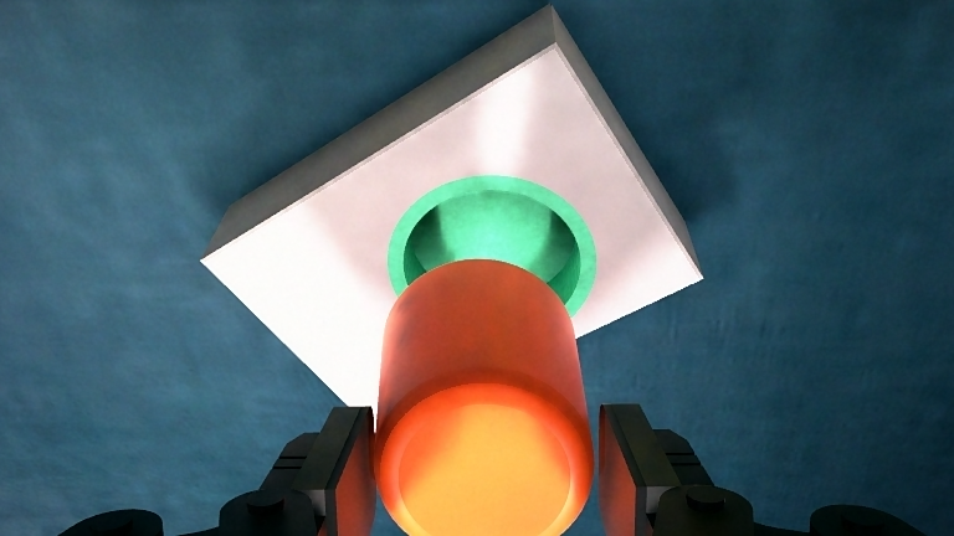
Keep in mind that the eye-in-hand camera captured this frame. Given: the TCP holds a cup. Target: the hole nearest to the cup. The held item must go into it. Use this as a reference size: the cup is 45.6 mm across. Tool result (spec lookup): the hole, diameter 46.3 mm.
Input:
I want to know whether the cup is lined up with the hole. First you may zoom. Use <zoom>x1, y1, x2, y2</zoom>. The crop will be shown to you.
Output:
<zoom>210, 26, 720, 536</zoom>
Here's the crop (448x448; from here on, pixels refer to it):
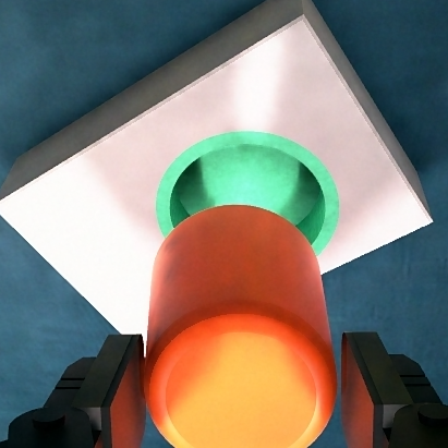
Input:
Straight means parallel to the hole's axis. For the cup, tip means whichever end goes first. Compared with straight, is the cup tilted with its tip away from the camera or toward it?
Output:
It's tilted with its tip away from the camera.
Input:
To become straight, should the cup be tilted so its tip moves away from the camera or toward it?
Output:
It should be tilted so its tip moves toward the camera.
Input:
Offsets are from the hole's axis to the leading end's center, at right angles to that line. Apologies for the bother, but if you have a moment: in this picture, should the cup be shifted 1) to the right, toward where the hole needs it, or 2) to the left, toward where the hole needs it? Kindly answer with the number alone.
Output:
1
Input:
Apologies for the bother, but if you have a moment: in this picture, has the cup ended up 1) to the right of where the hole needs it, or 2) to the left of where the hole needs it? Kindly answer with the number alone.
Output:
2
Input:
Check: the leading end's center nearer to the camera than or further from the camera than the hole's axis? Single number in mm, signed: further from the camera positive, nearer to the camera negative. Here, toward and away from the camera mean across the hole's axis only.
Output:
+4
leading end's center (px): [236, 283]
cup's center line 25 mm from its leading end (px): [235, 328]
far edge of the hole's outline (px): [244, 271]
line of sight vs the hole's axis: 35°
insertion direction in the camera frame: [0.03, -0.57, 0.82]
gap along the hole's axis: 28 mm
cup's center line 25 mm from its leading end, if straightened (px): [233, 351]
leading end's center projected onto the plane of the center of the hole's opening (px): [238, 222]
